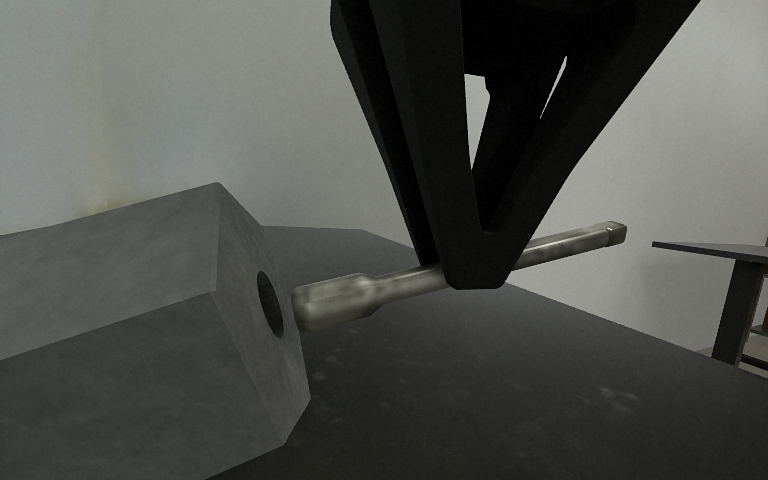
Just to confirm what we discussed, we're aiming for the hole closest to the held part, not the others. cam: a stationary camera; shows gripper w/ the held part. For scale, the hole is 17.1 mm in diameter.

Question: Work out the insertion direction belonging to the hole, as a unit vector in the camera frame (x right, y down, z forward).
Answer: [-0.93, 0.31, -0.18]
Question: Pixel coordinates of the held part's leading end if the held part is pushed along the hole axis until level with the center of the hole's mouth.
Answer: (274, 318)
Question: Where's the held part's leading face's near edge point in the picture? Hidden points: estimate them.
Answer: (291, 313)
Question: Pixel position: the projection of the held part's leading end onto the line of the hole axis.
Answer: (291, 297)
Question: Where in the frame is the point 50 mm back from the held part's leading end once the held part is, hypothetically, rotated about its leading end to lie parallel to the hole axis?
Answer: (478, 246)
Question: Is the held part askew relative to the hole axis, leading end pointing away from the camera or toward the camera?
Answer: toward
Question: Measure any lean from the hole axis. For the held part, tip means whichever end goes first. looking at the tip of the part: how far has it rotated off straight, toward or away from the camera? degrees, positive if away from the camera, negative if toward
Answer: -2°
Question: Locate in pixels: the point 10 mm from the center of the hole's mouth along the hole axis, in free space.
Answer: (311, 290)
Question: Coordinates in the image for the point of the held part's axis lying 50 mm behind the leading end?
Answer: (481, 265)
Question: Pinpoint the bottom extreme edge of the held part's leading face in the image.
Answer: (299, 335)
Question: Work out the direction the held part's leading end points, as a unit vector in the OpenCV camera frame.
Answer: [-0.96, 0.20, -0.20]
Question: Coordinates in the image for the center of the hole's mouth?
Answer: (271, 304)
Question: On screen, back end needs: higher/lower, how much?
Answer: Higher, 6°
